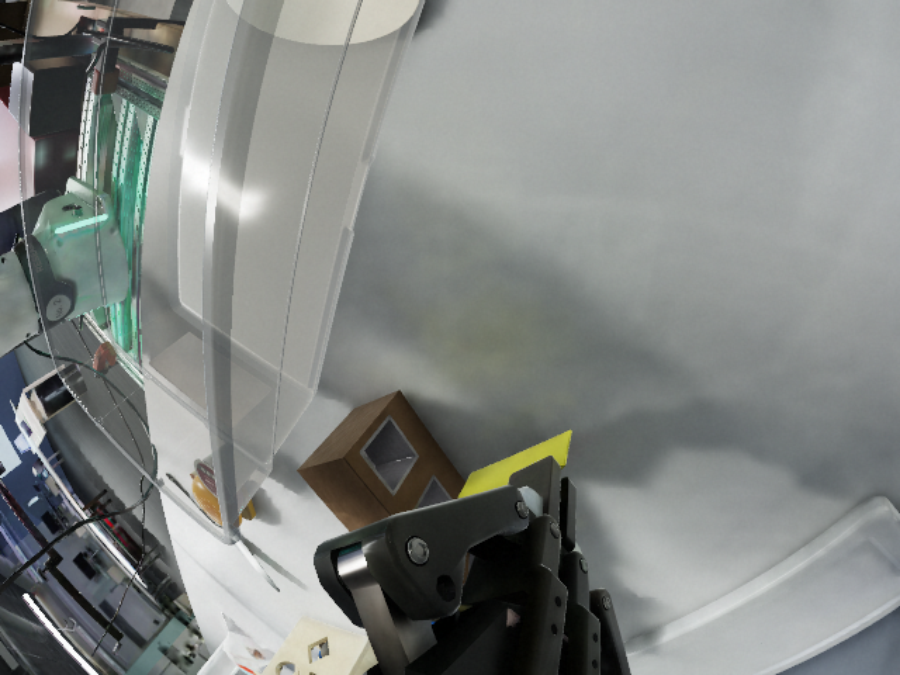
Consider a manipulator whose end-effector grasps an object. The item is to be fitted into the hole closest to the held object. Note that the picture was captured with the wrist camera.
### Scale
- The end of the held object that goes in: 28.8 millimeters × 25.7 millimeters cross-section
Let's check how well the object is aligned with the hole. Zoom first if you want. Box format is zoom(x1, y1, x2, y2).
zoom(310, 315, 670, 675)
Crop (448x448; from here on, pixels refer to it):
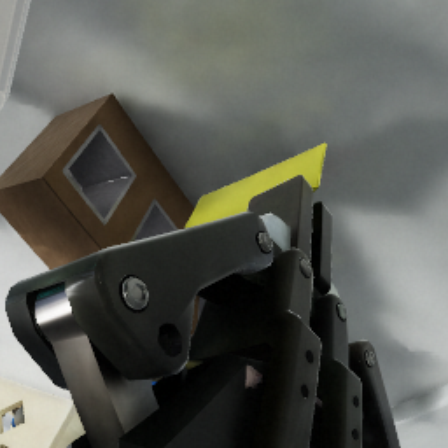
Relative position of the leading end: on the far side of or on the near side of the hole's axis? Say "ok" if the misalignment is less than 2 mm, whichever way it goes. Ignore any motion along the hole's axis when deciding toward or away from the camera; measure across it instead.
near side
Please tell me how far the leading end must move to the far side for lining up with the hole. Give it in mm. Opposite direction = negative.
9.6
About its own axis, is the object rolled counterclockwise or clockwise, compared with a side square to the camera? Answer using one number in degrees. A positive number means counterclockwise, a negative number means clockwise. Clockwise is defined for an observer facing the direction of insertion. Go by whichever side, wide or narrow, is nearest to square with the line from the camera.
31
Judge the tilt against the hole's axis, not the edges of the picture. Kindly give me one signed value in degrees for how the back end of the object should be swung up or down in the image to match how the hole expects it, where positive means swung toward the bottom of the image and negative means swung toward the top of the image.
+6°
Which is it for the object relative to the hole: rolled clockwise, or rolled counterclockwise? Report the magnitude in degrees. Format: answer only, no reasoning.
clockwise, 6°
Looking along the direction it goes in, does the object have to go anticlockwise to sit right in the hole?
Yes
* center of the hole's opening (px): (158, 245)
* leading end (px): (207, 238)
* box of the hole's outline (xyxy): [129, 203, 184, 287]
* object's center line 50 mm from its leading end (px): (316, 200)
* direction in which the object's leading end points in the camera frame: [-0.75, 0.47, 0.46]
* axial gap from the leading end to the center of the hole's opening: 33.4 mm
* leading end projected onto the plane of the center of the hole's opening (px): (145, 249)
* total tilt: 6°
